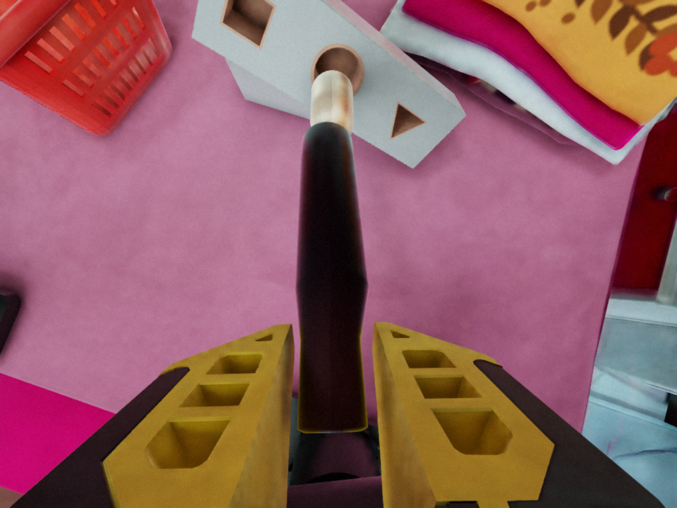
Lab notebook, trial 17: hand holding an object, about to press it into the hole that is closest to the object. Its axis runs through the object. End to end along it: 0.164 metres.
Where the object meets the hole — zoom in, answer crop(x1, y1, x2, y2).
crop(240, 0, 430, 190)
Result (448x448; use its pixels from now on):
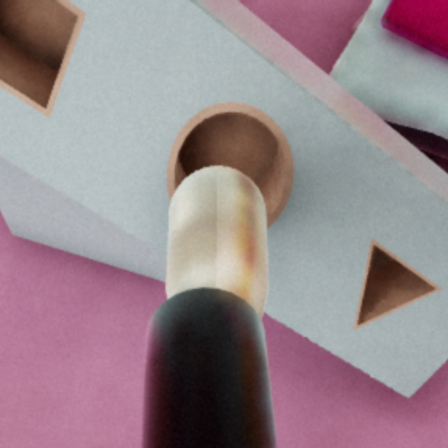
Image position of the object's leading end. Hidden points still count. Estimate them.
(217, 215)
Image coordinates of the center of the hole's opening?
(229, 179)
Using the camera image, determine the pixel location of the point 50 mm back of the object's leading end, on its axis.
(223, 340)
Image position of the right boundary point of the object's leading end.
(265, 212)
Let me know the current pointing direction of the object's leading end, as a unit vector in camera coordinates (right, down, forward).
[-0.04, -0.82, 0.57]
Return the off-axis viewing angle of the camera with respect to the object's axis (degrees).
25 degrees
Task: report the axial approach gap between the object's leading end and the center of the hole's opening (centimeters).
1.57 cm
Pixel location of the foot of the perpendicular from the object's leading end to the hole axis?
(231, 207)
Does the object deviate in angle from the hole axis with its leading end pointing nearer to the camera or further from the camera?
Nearer
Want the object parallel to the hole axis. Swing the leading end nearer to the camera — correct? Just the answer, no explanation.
No
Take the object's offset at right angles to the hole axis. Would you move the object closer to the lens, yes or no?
Yes
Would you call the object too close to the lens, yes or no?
No
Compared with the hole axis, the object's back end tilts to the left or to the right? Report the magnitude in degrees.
0 degrees
